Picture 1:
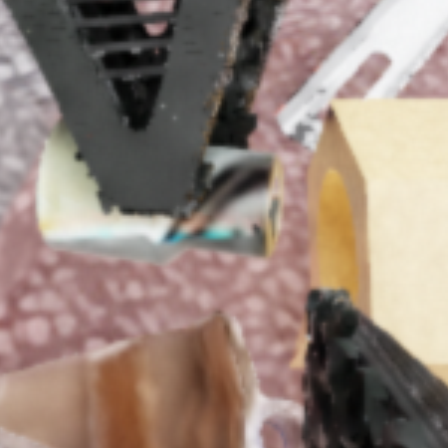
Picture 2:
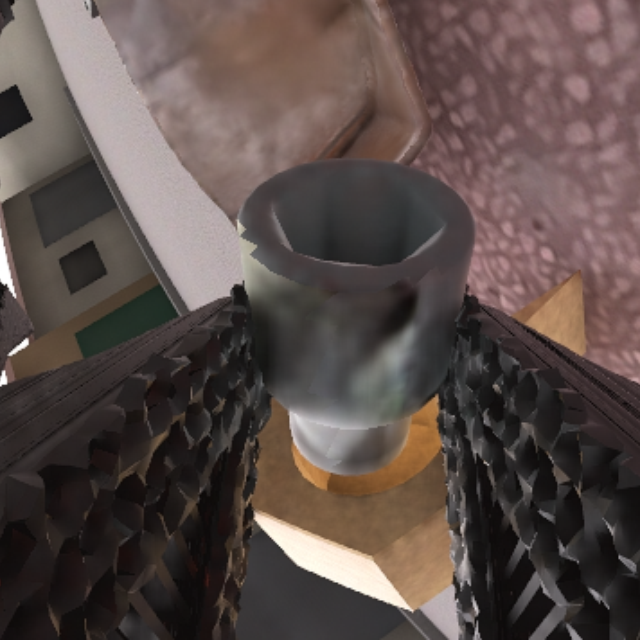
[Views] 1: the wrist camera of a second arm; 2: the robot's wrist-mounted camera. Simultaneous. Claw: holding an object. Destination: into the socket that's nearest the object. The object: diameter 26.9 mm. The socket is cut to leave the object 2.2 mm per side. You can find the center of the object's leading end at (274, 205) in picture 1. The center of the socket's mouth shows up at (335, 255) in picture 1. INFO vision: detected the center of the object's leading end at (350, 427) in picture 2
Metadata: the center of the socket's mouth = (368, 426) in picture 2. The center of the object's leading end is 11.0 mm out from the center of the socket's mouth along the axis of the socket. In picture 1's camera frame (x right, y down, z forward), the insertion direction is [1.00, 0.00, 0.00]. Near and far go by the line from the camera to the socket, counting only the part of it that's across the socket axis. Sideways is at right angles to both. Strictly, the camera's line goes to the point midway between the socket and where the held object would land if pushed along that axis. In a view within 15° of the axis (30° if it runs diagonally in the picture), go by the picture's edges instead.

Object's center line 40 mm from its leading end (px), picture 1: (74, 181)
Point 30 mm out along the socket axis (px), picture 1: (173, 255)
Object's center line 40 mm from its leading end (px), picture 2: (356, 229)
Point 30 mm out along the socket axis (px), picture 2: (313, 309)
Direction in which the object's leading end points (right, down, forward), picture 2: [-0.05, 0.85, 0.53]
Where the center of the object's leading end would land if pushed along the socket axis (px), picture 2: (369, 463)
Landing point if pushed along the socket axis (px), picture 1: (334, 205)
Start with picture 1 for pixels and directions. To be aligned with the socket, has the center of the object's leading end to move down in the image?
Yes
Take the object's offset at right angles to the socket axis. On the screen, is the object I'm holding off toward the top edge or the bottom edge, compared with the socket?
top
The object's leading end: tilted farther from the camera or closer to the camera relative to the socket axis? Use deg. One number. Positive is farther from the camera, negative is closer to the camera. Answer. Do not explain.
-19
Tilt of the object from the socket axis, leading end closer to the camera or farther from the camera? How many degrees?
Closer, 19°
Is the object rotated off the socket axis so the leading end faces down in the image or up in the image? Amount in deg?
Down, 7°
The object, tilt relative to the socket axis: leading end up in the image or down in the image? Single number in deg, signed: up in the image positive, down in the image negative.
-7
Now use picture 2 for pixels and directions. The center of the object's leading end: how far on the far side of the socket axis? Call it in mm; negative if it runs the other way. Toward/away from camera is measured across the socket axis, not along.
-8.5
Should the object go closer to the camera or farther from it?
Farther
